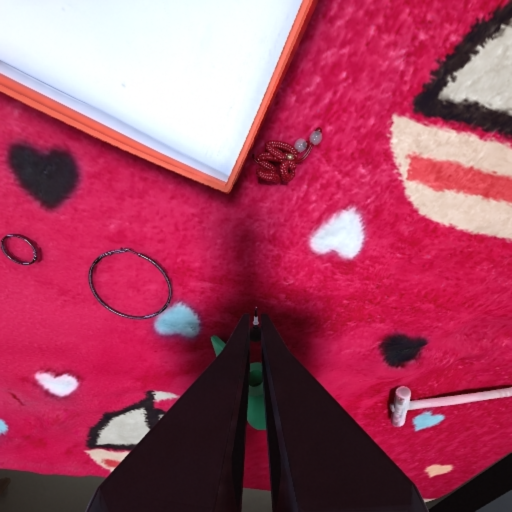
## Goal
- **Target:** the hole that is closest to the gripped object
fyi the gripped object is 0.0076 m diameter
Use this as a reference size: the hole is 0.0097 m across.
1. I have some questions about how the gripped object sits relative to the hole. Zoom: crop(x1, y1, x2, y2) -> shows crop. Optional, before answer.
crop(210, 280, 330, 400)
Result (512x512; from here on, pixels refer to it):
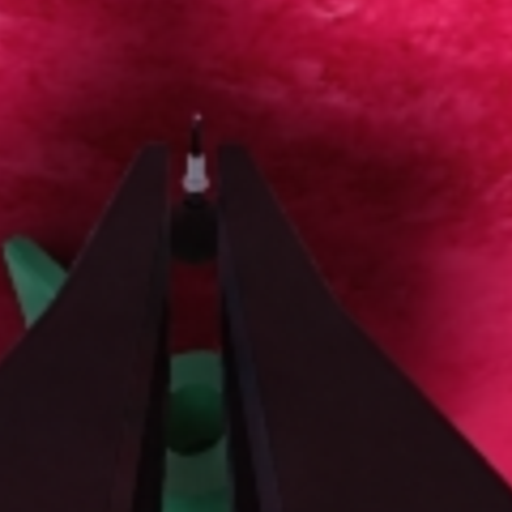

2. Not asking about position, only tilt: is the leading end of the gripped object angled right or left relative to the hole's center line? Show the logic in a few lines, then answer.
Leading end at [193, 260]
10 mm back along its center line: [195, 180]
If it were straight, that would be at [180, 194]
The difference has a component of 18.3 px right
At about 8.78 px/mm, that's 18.3 / 8.78 = 2.1 mm
Its back end leans asin(2.1 / 10) = 12° that way, so its leading end points left
Final answer: Left

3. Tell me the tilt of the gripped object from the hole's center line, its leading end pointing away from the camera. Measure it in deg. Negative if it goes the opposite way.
-13

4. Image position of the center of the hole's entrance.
[192, 418]

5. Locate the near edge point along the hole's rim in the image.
[199, 454]

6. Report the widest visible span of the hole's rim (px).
77 px

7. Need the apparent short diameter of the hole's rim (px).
68 px

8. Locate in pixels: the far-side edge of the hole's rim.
[186, 385]

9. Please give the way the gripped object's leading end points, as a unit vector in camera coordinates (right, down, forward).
[-0.02, 0.99, 0.15]

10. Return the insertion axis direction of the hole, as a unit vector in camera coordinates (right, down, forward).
[0.15, 0.91, 0.40]

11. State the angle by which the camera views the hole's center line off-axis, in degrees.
37°

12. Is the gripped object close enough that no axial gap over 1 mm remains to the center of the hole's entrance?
No

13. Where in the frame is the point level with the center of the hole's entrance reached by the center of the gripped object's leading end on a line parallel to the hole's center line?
[223, 409]
